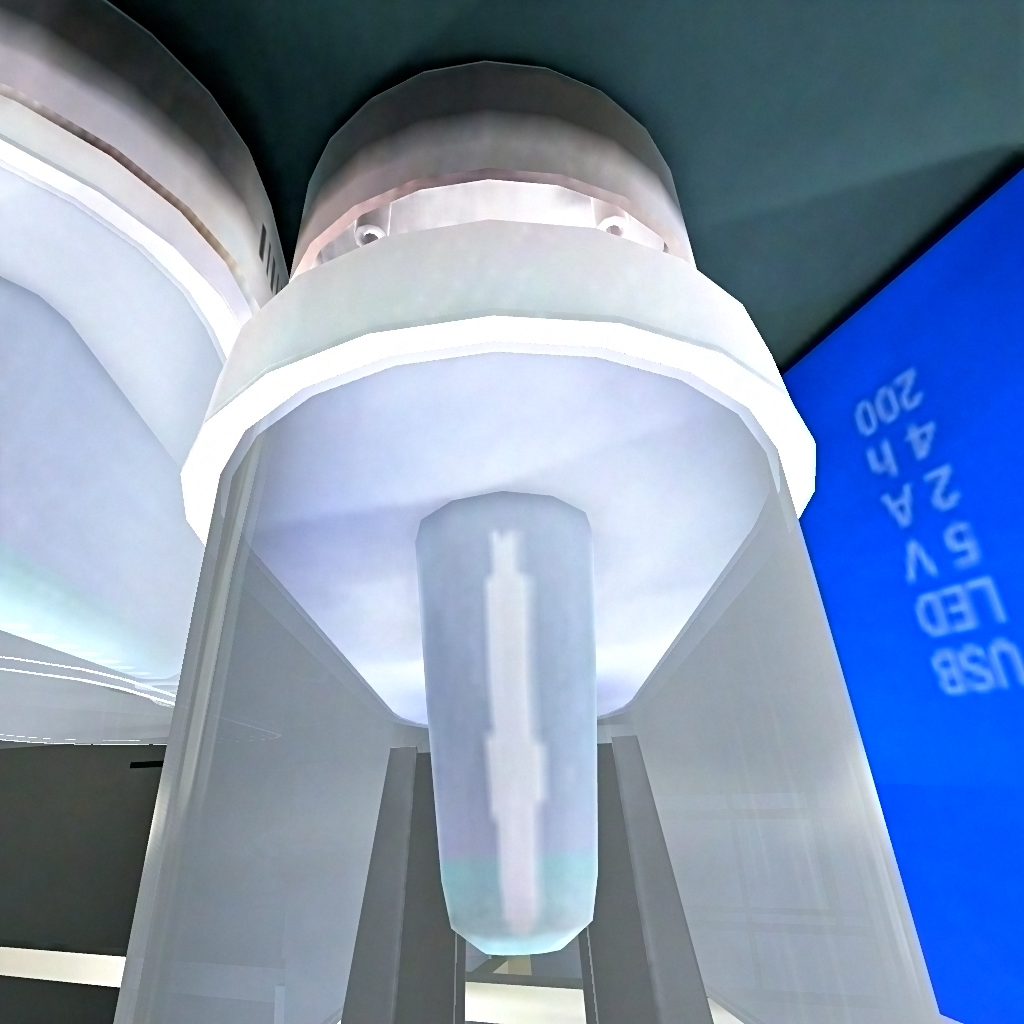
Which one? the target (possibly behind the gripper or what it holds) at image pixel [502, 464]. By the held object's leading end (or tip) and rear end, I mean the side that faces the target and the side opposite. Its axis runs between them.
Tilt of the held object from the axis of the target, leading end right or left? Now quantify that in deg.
left, 1°

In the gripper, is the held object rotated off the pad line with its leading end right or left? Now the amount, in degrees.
0°

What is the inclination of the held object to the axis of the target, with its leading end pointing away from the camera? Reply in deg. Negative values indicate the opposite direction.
7

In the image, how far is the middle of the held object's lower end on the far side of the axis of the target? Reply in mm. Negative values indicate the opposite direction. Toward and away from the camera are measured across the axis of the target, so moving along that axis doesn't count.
-22.1

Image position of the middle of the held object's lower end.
[507, 586]

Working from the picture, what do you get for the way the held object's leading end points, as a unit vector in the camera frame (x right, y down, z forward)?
[-0.05, -0.86, 0.50]

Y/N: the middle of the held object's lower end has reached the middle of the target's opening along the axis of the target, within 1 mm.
no

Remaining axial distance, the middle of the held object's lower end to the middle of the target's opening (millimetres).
41.9 mm

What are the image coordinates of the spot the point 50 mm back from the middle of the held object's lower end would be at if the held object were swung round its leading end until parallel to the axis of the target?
[515, 843]

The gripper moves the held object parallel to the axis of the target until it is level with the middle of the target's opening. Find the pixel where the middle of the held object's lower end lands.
[501, 423]
